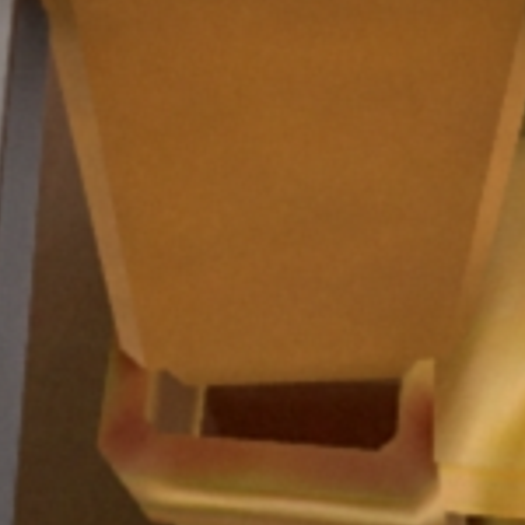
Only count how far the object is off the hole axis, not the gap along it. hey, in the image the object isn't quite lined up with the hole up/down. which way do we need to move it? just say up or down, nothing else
down
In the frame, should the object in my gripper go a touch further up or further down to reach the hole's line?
down
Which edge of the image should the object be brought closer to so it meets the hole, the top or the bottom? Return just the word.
bottom
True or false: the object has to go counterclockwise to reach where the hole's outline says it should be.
False.
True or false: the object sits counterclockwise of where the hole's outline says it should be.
True.
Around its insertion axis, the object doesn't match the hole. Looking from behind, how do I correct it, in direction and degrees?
Clockwise by 7.8°
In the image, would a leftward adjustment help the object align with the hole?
Yes
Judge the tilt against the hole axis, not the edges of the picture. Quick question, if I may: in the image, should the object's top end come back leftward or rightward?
It should come back 4.7° leftward.
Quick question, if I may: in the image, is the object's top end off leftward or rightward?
It is off 4.7° rightward.
